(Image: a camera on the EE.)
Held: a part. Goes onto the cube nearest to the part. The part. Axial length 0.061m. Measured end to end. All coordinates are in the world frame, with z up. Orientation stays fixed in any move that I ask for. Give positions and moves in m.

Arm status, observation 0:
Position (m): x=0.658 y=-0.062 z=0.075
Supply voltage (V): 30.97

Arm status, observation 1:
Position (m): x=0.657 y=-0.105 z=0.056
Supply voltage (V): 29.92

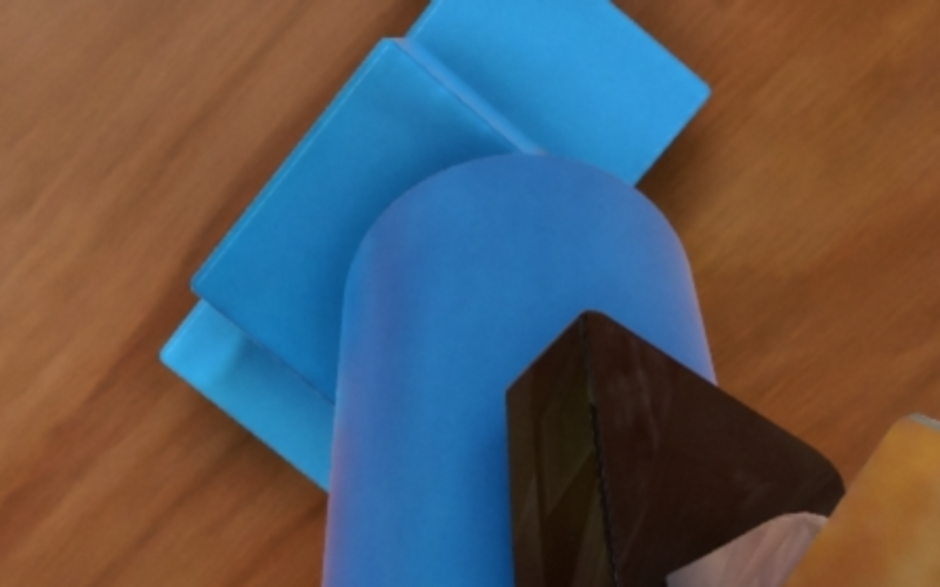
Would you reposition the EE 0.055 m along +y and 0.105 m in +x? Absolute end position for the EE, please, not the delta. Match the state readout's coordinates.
x=0.762 y=-0.050 z=0.056

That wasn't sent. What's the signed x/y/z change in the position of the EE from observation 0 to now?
x=-0.001 y=-0.043 z=-0.019
